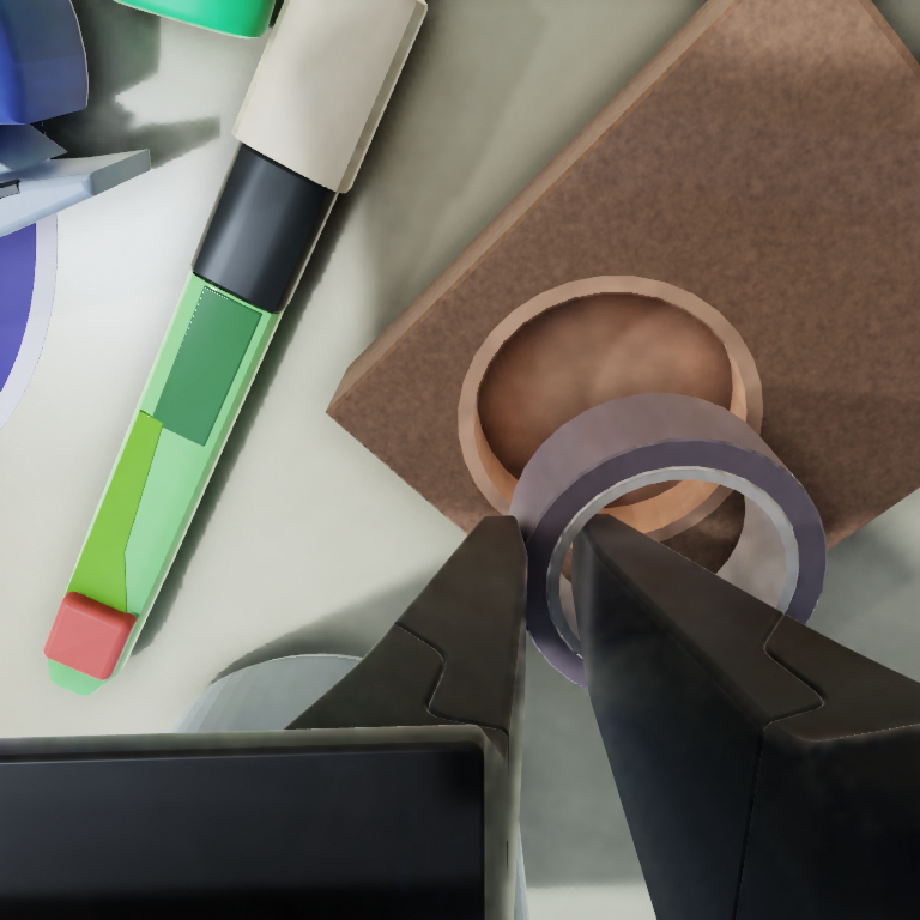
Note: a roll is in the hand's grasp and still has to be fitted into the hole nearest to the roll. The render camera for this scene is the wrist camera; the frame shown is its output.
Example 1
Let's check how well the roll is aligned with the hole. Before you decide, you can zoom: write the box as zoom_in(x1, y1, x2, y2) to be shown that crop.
zoom_in(370, 180, 920, 730)
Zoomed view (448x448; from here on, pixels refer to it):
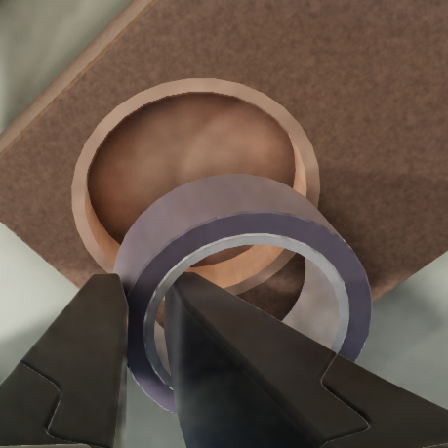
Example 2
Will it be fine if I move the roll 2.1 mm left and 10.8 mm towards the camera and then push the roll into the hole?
Not yet. Tilt the roll's back end 5.8 degrees left, pivoting on its leading end. Then make that move, and push it straight in.
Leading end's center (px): (223, 278)
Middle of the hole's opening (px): (193, 199)
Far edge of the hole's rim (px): (214, 290)
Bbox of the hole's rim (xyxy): [84, 91, 306, 292]
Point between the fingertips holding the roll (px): (134, 306)
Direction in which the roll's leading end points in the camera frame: [-0.03, -0.41, 0.91]
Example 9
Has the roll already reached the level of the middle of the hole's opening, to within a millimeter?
No
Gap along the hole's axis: 9.3 mm
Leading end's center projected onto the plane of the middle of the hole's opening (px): (217, 251)
